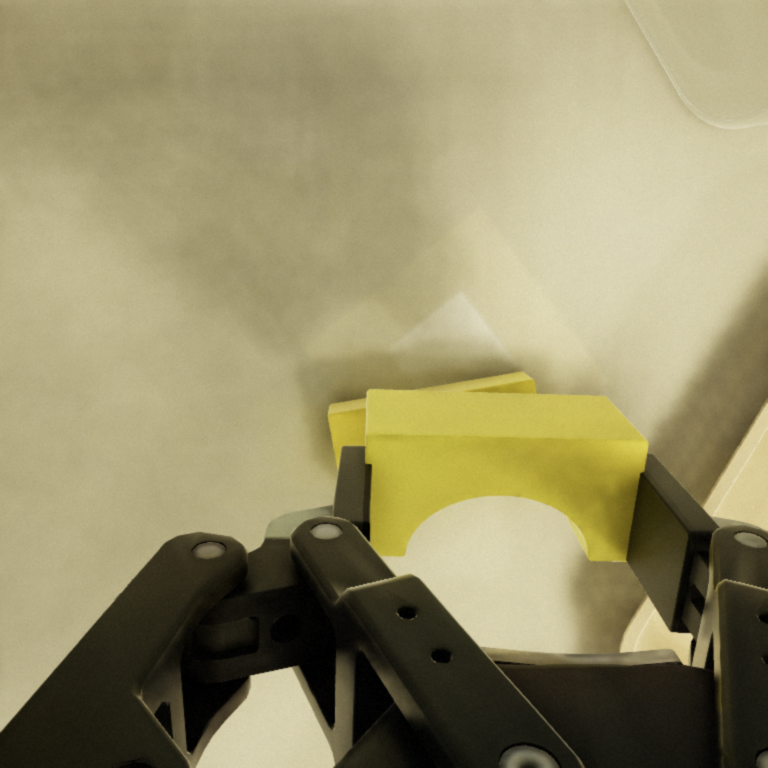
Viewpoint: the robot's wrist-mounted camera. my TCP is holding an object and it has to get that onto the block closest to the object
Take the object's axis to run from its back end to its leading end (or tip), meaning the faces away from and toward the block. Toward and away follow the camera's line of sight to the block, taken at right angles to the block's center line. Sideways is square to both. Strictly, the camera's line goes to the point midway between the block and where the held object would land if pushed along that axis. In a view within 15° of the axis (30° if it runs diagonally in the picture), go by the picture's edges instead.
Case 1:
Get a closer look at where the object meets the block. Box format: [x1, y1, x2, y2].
[200, 210, 630, 640]
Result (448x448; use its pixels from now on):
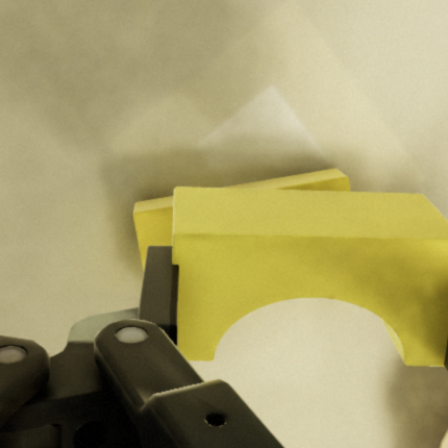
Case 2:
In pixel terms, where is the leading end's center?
(294, 246)
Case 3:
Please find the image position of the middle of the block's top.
(249, 246)
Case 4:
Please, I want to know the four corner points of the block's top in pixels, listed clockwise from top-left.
(131, 212), (349, 175), (363, 278), (150, 315)
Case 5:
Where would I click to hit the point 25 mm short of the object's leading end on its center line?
(311, 293)
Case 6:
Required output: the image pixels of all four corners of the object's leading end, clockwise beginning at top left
(173, 185), (424, 193), (408, 303), (170, 297)
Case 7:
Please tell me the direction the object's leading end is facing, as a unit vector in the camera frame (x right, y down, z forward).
[-0.02, -0.31, 0.95]
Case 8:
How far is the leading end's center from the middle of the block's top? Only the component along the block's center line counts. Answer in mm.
24 mm
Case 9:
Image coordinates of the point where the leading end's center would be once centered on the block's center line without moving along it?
(260, 272)
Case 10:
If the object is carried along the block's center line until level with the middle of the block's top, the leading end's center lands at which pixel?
(279, 223)
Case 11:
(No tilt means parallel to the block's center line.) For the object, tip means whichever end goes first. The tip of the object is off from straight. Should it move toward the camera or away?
away
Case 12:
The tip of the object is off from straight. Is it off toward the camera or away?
toward
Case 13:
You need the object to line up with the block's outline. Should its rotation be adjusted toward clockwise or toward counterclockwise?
It should be adjusted toward counterclockwise.
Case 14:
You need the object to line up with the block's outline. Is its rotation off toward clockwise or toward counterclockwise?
It's off toward clockwise.
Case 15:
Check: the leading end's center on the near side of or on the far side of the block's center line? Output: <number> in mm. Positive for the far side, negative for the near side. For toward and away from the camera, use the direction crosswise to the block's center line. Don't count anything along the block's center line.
-2
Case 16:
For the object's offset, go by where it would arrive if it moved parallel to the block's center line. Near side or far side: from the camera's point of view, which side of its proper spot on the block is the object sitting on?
Near side
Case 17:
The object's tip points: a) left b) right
b
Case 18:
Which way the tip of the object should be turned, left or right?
It should be turned to the left.
